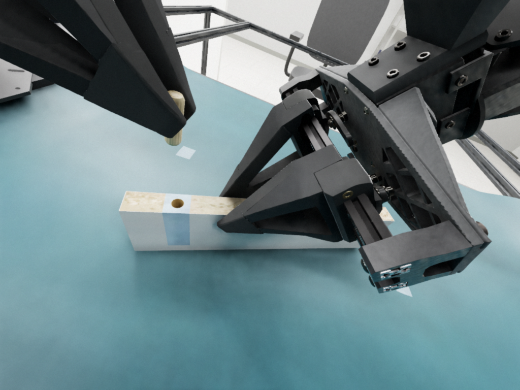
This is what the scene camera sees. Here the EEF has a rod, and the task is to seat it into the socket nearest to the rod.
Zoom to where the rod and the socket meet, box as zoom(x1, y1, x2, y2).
zoom(70, 40, 270, 240)
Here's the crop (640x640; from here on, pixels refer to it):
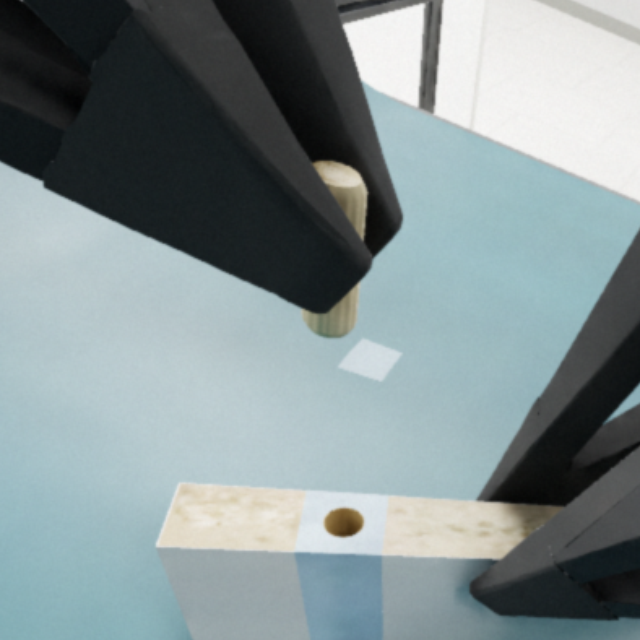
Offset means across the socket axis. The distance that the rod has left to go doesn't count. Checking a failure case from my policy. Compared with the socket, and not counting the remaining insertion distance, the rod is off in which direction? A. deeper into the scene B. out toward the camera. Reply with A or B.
A
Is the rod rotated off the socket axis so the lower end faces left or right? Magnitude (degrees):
left, 3°
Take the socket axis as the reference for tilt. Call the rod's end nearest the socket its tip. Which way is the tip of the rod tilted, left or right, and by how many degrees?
Left, 3 degrees
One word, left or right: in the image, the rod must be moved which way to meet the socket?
right
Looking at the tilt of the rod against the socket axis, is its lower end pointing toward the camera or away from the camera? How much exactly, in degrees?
away, 2°
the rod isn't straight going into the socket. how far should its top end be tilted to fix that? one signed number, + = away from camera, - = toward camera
+2°
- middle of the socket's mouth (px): (344, 522)
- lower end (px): (329, 325)
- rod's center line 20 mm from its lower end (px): (334, 207)
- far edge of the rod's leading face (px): (328, 309)
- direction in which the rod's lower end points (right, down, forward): [-0.34, 0.62, 0.71]
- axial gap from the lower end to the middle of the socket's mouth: 48.6 mm
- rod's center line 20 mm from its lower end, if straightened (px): (325, 203)
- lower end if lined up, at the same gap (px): (340, 333)
